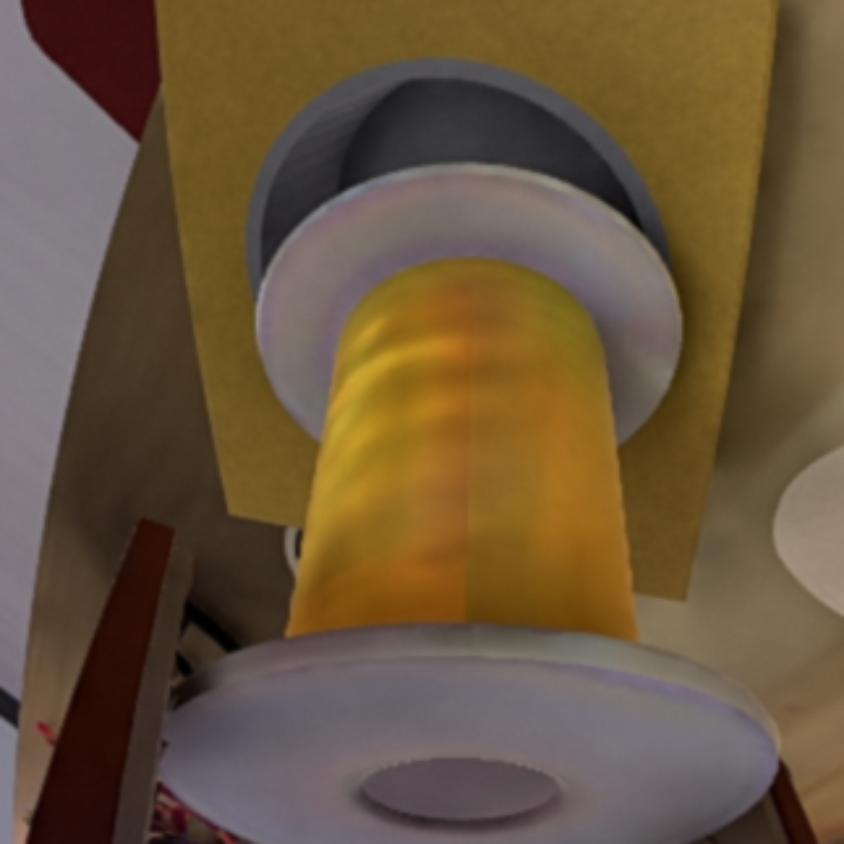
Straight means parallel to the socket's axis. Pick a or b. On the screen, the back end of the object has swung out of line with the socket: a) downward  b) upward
a

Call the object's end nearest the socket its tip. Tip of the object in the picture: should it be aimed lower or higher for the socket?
lower

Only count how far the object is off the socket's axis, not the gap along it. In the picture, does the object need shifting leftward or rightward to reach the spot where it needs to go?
It needs shifting leftward.

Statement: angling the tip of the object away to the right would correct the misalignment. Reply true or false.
true

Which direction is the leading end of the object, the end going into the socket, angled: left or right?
left

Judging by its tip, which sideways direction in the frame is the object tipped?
Left

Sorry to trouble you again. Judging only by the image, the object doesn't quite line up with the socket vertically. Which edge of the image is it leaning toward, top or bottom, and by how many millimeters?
Bottom, 3 mm
